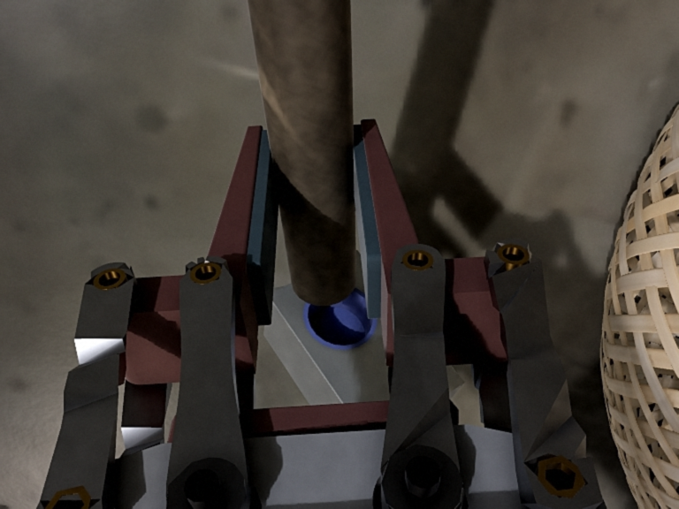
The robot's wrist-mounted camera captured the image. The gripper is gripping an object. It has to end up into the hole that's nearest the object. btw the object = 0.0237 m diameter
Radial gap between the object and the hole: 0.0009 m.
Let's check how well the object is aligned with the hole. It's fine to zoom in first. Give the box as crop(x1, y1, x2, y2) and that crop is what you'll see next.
crop(150, 10, 500, 360)
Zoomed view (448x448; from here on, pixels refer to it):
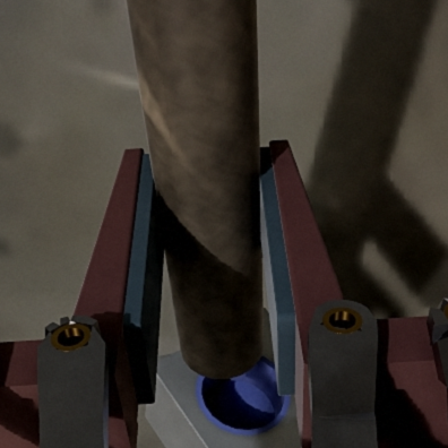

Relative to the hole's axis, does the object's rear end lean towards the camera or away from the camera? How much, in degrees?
away, 0.8°

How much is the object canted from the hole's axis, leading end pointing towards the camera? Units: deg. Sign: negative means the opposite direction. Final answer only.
0.8

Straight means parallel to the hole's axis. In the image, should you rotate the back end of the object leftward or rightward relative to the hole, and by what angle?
Rightward, 10.5°

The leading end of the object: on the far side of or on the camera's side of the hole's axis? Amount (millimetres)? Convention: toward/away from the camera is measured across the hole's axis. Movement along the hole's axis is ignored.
far side, 1.7 mm

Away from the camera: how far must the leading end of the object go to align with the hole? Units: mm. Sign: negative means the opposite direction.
-1.7
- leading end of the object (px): (222, 348)
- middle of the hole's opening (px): (243, 391)
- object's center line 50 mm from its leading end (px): (211, 223)
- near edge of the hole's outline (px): (234, 428)
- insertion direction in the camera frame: [-0.14, 0.57, 0.81]
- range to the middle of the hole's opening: 22.2 cm
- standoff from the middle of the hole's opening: 17.9 mm
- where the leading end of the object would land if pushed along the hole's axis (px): (215, 378)
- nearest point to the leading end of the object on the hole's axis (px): (252, 361)
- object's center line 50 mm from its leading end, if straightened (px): (249, 233)
